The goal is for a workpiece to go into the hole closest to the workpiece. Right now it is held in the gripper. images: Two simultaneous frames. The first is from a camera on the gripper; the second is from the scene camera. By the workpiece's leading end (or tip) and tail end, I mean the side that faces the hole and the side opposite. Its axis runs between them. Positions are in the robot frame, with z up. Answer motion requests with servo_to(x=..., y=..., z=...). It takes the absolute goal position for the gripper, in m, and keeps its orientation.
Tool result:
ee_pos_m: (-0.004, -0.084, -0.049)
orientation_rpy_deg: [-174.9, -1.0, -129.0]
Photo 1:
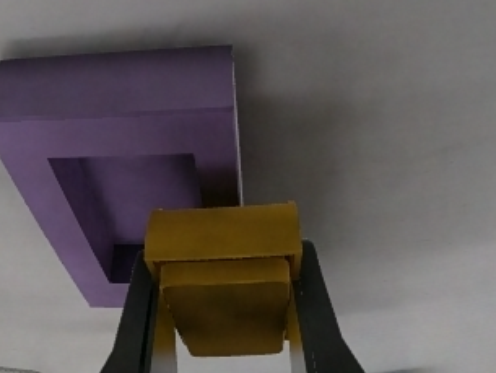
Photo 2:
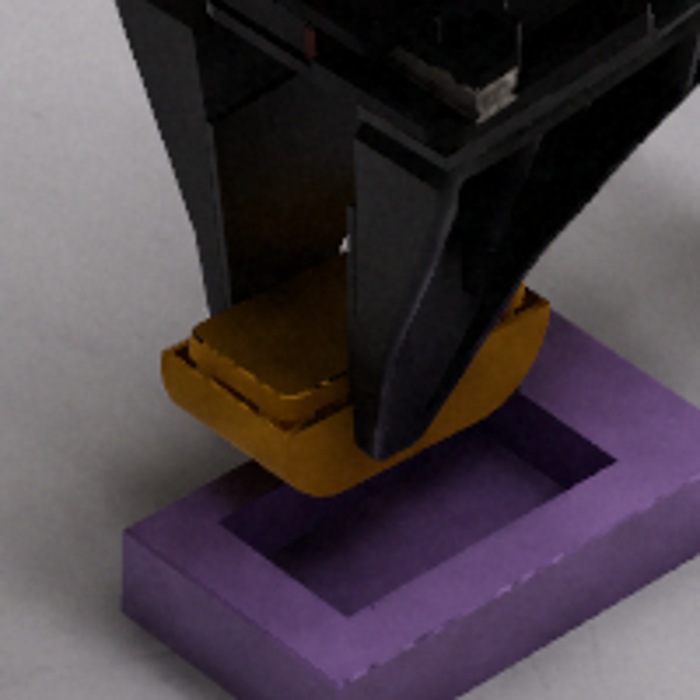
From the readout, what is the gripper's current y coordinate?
-0.084
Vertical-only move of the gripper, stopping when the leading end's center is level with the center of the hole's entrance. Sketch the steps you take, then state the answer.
Now at (-0.004, -0.084, -0.049)
Move by (0.000, 0.000, -0.001)
x: -0.004 + 0.000 = -0.004
y: -0.084 + 0.000 = -0.084
z: -0.049 - 0.001 = -0.050
Final answer: servo_to(x=-0.004, y=-0.084, z=-0.050)
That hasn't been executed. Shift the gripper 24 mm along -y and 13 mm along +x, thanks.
servo_to(x=0.009, y=-0.108, z=-0.049)
